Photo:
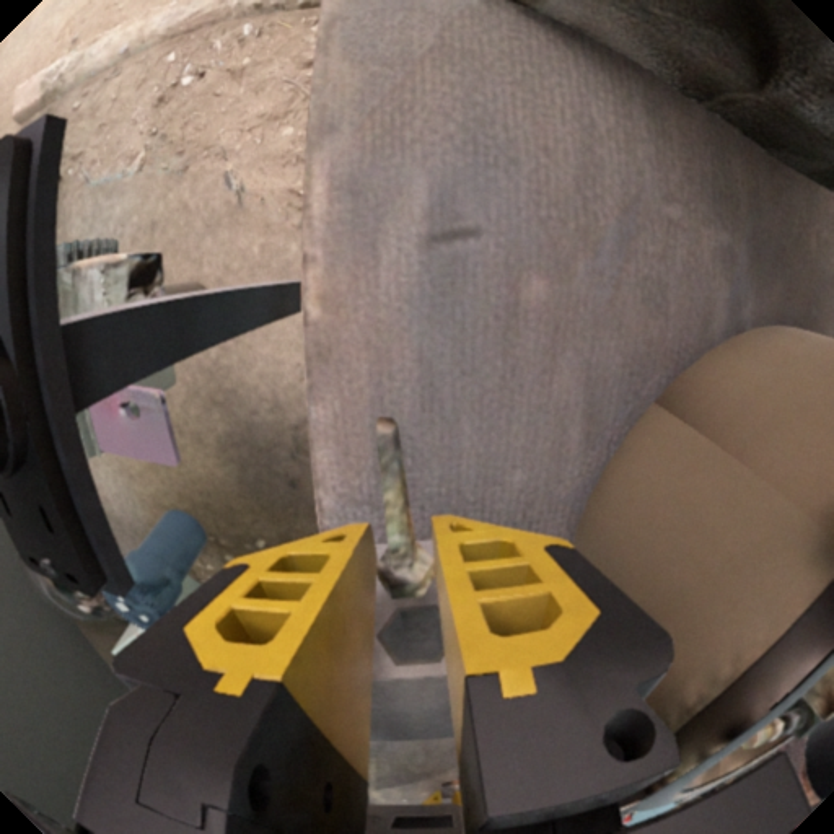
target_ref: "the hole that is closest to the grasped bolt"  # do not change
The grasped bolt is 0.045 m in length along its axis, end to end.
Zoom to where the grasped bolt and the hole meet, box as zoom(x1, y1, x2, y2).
zoom(150, 320, 580, 750)
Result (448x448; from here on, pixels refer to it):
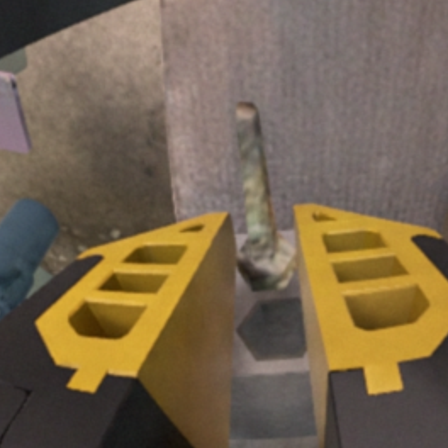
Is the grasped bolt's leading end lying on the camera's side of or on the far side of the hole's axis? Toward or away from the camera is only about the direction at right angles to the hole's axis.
Far side
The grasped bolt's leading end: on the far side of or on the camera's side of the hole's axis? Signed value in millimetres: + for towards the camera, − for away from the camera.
-7.1
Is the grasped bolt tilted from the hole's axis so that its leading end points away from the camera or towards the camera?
Away
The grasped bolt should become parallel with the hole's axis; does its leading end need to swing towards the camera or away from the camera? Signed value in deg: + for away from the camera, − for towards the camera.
-6
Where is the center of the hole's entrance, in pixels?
(278,327)
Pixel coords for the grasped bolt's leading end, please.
(267,269)
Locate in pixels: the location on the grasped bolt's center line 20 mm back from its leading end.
(256,212)
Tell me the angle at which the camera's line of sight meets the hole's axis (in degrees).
37
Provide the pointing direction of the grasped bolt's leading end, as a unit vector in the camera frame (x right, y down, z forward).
[0.11, 0.88, 0.47]
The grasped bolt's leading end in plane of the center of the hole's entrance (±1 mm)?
No
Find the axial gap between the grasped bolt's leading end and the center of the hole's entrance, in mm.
15.8
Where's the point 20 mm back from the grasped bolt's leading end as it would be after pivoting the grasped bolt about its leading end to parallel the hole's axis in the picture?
(256,206)
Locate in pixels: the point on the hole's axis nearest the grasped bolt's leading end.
(271,289)
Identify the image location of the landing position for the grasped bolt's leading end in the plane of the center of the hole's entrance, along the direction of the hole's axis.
(274,308)
